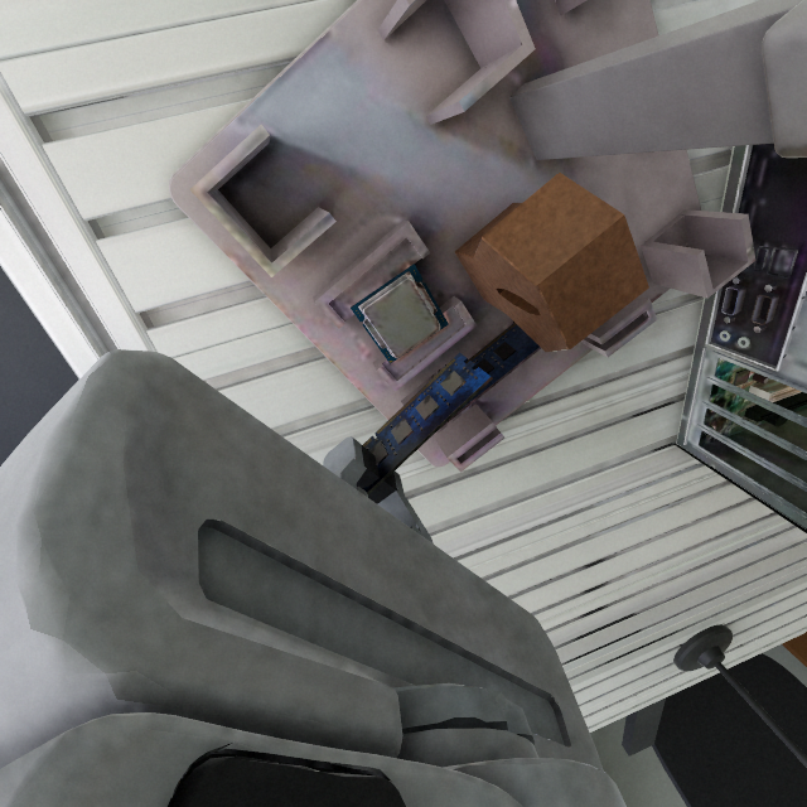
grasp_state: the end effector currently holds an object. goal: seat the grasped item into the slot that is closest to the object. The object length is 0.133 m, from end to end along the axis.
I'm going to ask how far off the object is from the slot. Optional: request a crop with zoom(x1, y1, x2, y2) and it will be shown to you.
zoom(290, 220, 600, 530)
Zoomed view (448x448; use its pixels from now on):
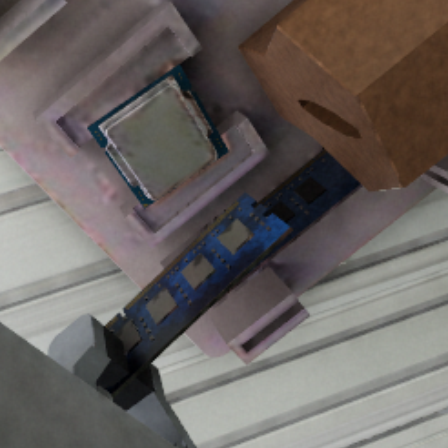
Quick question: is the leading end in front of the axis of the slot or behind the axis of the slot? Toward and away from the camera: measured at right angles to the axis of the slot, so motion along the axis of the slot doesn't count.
In front
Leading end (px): (267, 209)
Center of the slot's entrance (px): (327, 117)
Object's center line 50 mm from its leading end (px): (144, 325)
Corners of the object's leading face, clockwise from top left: (245, 192), (290, 226), (292, 229), (247, 194)
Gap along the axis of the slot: 31.0 mm
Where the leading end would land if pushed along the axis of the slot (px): (352, 141)
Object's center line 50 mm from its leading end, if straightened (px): (135, 314)
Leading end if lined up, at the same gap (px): (244, 184)
